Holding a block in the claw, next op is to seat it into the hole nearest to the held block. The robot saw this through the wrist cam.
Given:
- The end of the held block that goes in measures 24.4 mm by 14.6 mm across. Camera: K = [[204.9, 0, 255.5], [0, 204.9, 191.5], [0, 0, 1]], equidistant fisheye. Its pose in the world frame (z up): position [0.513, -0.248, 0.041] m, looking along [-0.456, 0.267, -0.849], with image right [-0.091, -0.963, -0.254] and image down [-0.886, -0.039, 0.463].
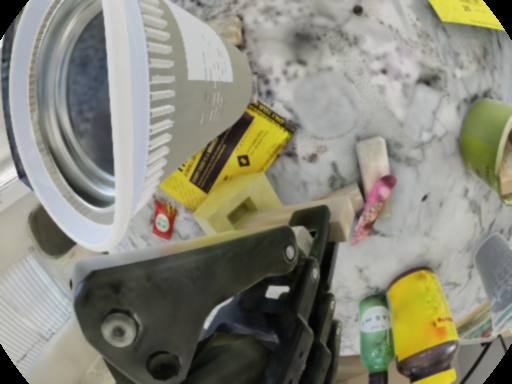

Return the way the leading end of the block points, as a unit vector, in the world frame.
[-0.40, 0.86, -0.32]
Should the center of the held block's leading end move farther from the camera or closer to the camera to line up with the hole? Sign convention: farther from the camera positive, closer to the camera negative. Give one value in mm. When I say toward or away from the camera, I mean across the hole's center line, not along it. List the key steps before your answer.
Leading end at (251,227), hole at (243,213)
Gap along the axis ≈ 5.1 mm
Pushed straight in, it lands at (247,226)
Its miss has a component of 7.0 px farther from the camera
Scale that way ≈ 1.11 px/mm
Offset = 7.0 / 1.11 = 6.3 mm
So: -6.3
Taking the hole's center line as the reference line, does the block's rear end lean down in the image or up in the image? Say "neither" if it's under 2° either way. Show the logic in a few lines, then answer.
Leading end at (251,227)
50 mm back along its center line: (308,222)
If it were straight, that would be at (298,238)
The difference has a component of 17.9 px up in the image
At about 1.71 px/mm, that's 17.9 / 1.71 = 10.5 mm
Its rear end leans asin(10.5 / 50) = 12° that way, so its leading end points down in the image
So: up
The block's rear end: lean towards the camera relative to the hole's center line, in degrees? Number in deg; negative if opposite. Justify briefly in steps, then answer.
If it were straight, the block would be seen about 33° from end-on
It's seen about 44° from end-on
Its rear end leans 44 - 33 = 11° farther from the camera, so its leading end points closer to the camera
So: -11
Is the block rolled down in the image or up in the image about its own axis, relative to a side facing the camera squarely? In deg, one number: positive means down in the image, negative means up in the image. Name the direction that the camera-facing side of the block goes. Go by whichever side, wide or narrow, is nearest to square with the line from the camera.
35
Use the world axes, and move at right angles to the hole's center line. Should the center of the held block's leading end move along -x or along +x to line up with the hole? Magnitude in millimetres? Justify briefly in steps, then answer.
Move down in the image ≈ -9.3 mm, along [-0.78, 0.11, 0.62]
Move farther from the camera ≈ -6.3 mm, along [-0.53, -0.65, -0.55]
x: -9.3 × -0.78 + -6.3 × -0.53 = 10.6 mm
So: +x, 10.6 mm
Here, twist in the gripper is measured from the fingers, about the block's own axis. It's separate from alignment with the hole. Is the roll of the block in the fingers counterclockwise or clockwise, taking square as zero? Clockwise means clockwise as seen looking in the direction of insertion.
clockwise
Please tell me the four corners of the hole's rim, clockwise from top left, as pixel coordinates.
(225,216), (249,195), (258,211), (236,231)
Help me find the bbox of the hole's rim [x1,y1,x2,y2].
[225, 195, 258, 231]
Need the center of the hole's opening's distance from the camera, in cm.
15.7 cm
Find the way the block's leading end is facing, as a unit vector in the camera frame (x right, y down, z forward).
[-0.71, 0.18, 0.68]
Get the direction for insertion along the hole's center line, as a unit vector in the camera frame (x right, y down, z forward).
[-0.55, 0.02, 0.83]
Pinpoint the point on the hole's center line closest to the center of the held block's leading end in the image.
(246,214)
